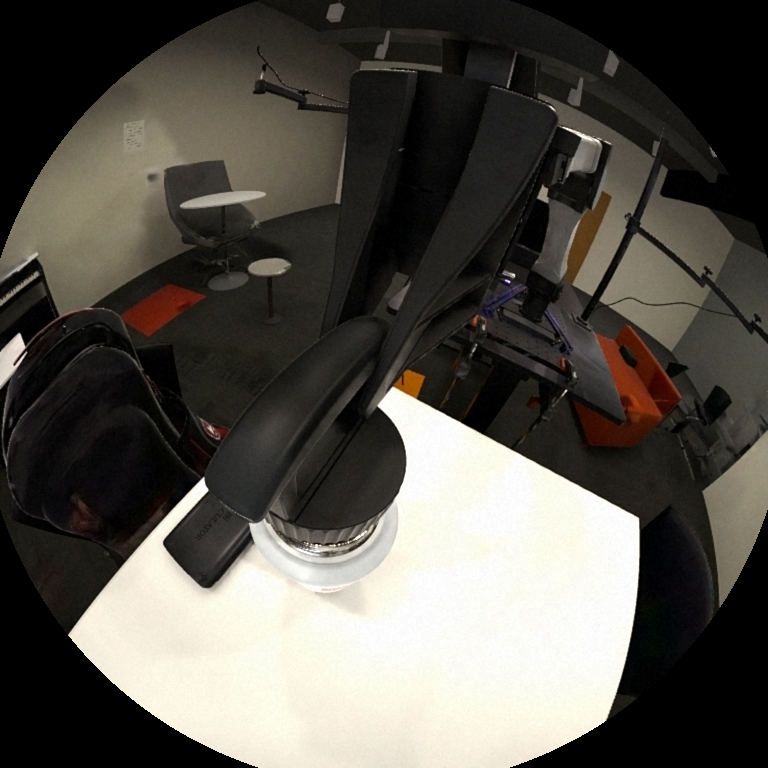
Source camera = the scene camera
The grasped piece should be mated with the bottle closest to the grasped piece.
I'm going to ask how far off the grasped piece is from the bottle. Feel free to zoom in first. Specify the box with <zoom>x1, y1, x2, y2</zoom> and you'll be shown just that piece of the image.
<zoom>110, 290, 410, 590</zoom>
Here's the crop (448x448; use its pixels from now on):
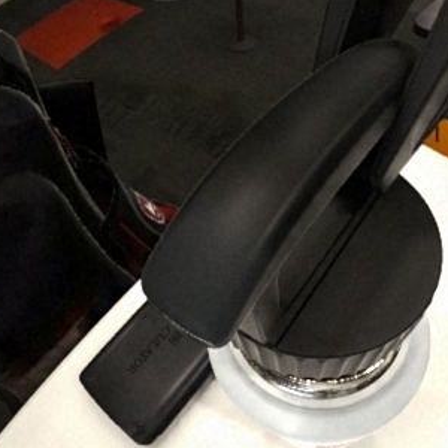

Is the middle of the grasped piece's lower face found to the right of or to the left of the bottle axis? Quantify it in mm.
2 mm left

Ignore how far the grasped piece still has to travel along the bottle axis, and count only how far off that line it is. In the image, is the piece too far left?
Yes

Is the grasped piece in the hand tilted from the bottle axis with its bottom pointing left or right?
left

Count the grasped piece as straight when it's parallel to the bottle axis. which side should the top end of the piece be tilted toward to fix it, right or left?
left

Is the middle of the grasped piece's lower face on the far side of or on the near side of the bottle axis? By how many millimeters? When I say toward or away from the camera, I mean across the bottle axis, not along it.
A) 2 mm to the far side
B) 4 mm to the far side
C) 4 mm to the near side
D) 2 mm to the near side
B

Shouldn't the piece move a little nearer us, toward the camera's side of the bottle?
Yes

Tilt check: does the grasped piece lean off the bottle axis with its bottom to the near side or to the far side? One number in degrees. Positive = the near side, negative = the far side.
3

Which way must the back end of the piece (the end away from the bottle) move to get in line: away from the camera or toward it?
Toward it

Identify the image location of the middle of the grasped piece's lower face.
(313, 270)

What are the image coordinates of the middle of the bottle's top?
(318, 297)

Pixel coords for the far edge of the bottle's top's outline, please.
(320, 220)

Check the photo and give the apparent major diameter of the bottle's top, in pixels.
181

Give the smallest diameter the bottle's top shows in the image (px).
164

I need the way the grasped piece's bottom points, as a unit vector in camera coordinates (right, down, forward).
[-0.23, 0.72, 0.65]

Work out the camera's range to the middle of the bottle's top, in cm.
13.6 cm

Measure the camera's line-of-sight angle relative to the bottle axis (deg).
22

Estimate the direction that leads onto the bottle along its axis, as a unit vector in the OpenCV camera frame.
[-0.19, 0.69, 0.70]

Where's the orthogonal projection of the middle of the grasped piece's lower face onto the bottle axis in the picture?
(319, 284)

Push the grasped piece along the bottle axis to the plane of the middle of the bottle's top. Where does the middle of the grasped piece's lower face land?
(313, 284)

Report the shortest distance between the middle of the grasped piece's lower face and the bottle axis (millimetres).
5

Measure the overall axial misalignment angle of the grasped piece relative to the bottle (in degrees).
4
